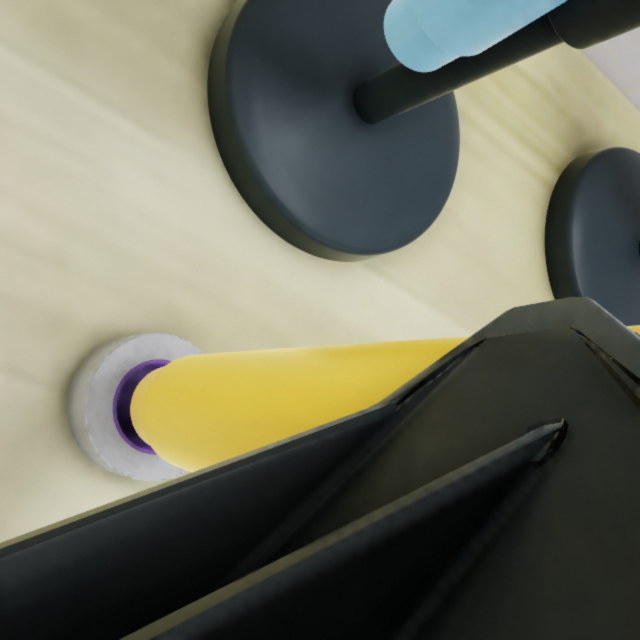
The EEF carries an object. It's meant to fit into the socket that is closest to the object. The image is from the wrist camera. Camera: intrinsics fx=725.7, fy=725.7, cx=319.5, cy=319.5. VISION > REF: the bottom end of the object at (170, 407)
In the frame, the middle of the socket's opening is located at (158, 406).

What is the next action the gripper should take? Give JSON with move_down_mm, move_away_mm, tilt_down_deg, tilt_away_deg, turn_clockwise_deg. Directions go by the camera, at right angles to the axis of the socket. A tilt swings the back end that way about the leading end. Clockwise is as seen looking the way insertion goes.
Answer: {"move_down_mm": 0.0, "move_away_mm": 2.2, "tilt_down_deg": -1, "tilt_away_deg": 3, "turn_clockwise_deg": 0}
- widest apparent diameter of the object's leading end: 86 px
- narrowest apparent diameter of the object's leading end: 79 px
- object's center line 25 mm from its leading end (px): (206, 412)
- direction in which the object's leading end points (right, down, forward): [-0.54, 0.05, 0.84]
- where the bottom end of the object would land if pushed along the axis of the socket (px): (152, 406)
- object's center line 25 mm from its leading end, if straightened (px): (210, 411)
